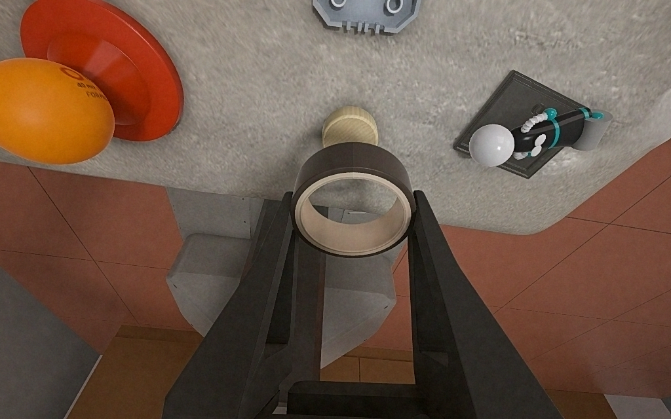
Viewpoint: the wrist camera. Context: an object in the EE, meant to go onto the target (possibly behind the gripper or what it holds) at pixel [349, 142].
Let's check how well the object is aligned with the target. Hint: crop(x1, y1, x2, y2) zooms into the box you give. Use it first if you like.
crop(240, 60, 460, 280)
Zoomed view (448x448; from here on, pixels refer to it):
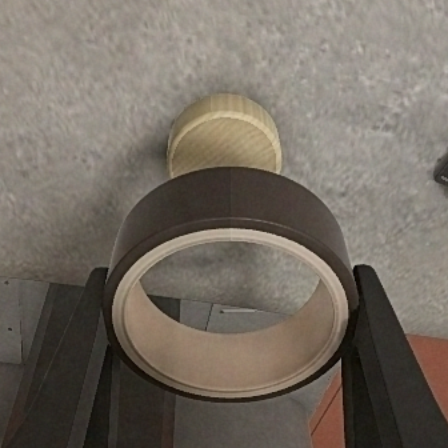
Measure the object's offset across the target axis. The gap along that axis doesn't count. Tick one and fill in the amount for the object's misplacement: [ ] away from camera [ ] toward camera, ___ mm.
Toward camera, 4.5 mm
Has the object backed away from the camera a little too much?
No
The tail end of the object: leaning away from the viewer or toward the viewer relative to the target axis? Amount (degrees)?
1.6° toward
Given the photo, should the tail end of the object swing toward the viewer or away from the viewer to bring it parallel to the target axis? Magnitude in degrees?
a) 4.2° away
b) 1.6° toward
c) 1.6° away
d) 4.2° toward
c
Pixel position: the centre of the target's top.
(224, 166)
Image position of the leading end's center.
(228, 268)
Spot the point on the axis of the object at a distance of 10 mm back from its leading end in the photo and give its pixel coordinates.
(228, 300)
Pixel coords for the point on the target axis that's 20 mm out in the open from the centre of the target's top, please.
(225, 208)
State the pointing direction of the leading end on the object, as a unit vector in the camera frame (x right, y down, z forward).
[0.04, -0.68, 0.73]
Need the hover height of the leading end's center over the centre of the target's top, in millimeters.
48.7
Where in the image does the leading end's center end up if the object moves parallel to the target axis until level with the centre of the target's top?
(224, 152)
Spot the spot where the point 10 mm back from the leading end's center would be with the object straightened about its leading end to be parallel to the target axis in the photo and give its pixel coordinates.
(229, 301)
